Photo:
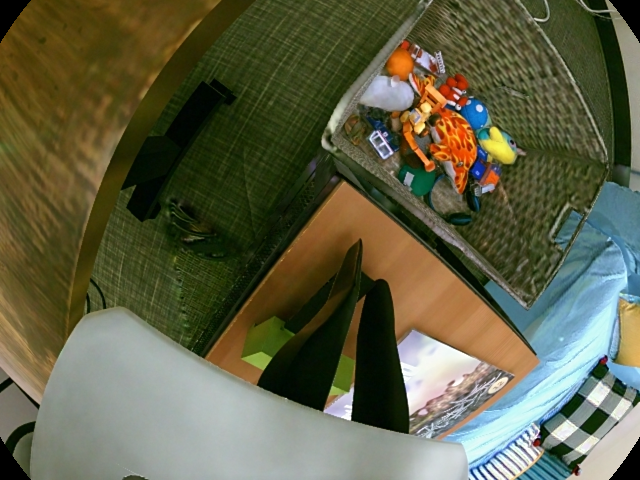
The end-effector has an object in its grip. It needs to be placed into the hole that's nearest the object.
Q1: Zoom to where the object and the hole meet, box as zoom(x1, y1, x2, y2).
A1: zoom(250, 230, 400, 380)
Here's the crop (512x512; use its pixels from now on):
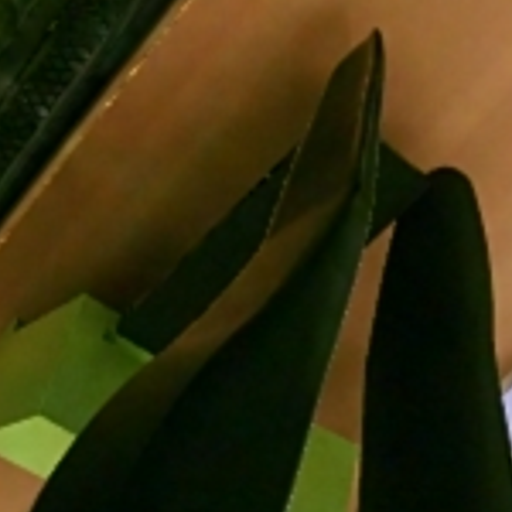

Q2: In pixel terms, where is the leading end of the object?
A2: [160, 357]

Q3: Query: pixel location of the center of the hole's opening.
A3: [154, 362]

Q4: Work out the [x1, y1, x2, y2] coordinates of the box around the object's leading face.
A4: [111, 326, 206, 387]

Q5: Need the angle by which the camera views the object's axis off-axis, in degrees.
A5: 57°

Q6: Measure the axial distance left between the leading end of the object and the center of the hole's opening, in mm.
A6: 2.0 mm

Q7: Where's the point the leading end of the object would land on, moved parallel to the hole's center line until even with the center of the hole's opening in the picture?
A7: [155, 359]

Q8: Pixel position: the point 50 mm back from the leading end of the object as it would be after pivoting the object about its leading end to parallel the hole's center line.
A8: [320, 290]

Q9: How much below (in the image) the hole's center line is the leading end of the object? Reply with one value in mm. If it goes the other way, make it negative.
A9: -0.5

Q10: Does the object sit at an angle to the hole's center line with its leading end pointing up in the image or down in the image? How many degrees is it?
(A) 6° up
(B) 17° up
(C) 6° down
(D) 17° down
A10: D

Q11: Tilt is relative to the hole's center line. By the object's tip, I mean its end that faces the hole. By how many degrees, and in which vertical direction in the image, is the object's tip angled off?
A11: 17° down

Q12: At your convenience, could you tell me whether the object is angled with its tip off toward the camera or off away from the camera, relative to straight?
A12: Toward

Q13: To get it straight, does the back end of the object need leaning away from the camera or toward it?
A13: Toward the camera
